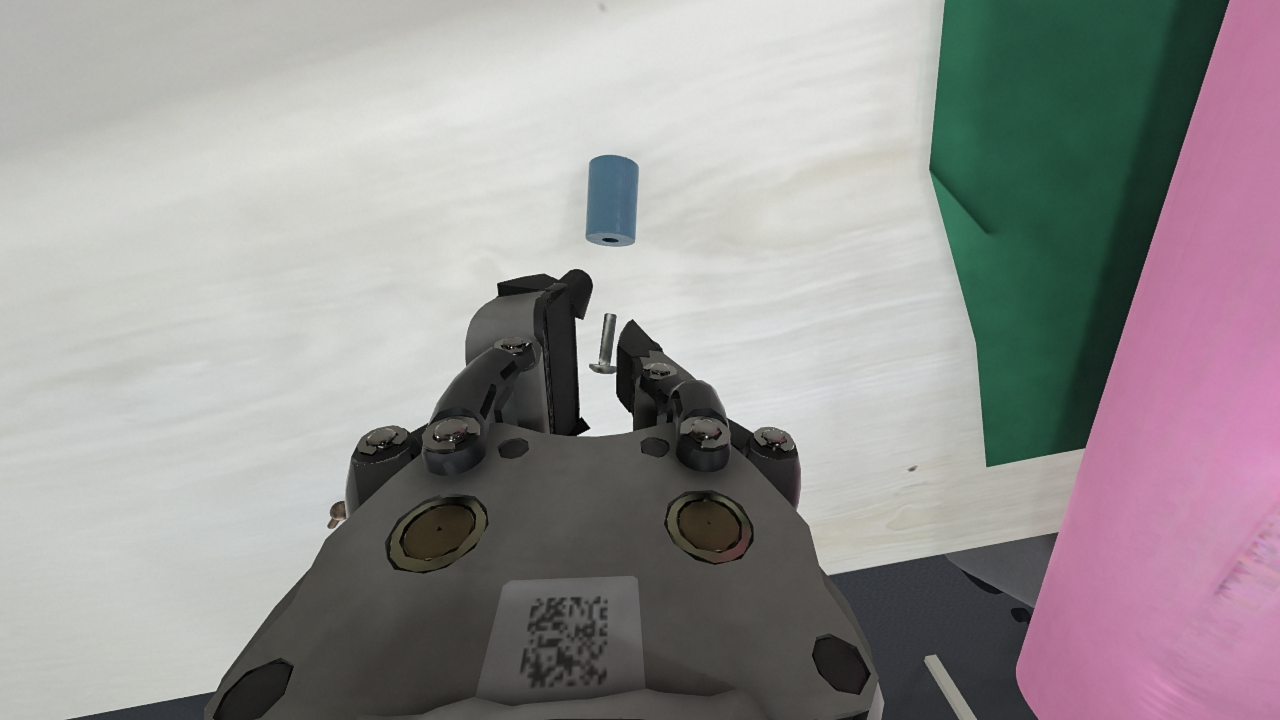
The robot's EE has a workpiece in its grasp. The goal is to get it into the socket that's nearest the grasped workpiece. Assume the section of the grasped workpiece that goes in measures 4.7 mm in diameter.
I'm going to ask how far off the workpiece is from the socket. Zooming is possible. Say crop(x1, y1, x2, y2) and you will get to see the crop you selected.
crop(510, 210, 710, 410)
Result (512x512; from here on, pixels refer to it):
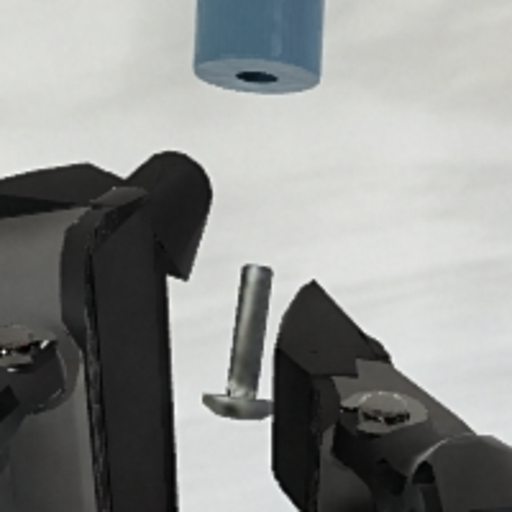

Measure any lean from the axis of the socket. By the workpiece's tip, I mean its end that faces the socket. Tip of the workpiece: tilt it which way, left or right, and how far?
4° to the left

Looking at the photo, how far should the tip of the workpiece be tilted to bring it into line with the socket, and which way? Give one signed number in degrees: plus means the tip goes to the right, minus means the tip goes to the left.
-4°

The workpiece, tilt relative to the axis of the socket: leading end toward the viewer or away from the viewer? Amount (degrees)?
0 deg

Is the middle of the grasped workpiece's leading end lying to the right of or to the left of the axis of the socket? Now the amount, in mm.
1.6 mm right

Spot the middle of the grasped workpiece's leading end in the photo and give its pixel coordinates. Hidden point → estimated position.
(257, 266)

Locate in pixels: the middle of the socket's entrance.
(257, 77)

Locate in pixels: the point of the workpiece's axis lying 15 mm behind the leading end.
(245, 365)

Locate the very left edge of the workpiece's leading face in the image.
(241, 263)

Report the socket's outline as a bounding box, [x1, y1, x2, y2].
[235, 71, 278, 83]

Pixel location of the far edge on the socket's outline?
(256, 83)

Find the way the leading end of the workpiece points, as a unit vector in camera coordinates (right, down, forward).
[0.13, -0.99, -0.02]

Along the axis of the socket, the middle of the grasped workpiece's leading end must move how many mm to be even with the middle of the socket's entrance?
28.6 mm

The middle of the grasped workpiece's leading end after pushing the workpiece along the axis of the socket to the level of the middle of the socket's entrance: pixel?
(267, 73)

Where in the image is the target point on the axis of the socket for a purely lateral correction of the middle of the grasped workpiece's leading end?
(247, 267)

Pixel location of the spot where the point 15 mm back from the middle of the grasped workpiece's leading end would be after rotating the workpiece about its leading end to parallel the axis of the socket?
(252, 366)
